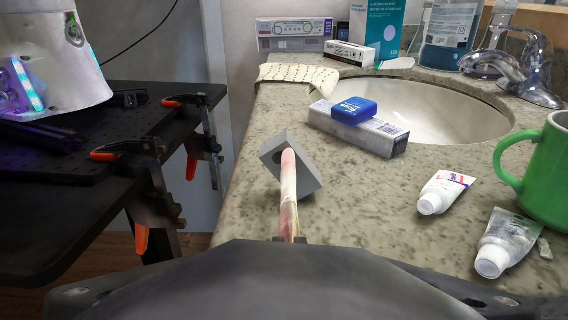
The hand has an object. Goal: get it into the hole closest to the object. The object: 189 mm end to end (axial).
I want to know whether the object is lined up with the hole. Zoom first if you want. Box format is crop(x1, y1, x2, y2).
crop(240, 90, 340, 190)
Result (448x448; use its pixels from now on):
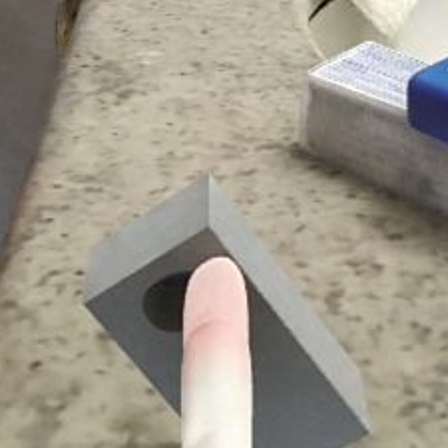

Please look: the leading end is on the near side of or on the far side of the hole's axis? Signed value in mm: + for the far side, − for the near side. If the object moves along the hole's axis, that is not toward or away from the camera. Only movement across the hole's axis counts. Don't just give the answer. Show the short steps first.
Leading end at (215, 269), hole at (179, 302)
Gap along the axis ≈ 1.2 mm
Pushed straight in, it lands at (215, 266)
Its miss has a component of 35.8 px to the near side
Scale that way ≈ 4.47 px/mm
Offset = 35.8 / 4.47 = 8.0 mm
So: -8.0

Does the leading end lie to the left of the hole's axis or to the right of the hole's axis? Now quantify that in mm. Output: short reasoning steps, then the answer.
Leading end at (215, 269), hole at (179, 302)
Gap along the axis ≈ 1.2 mm
Pushed straight in, it lands at (215, 266)
Its miss has a component of 35.2 px right
Scale that way ≈ 5.12 px/mm
Offset = 35.2 / 5.12 = 6.9 mm
So: Right, 6.9 mm

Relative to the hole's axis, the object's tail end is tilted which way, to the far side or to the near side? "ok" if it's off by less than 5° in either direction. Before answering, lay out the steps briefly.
If it were straight, the object would be seen about 28° from end-on
It's seen about 29° from end-on
Its tail end leans 29 - 28 = 1° to the far side, so its leading end points to the near side
So: ok
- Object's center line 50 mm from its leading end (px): (215, 419)
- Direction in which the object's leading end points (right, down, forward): [0.01, -0.51, 0.86]
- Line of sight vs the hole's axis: 30°
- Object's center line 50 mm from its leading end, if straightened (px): (216, 414)
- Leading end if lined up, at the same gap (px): (179, 305)
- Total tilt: 1°
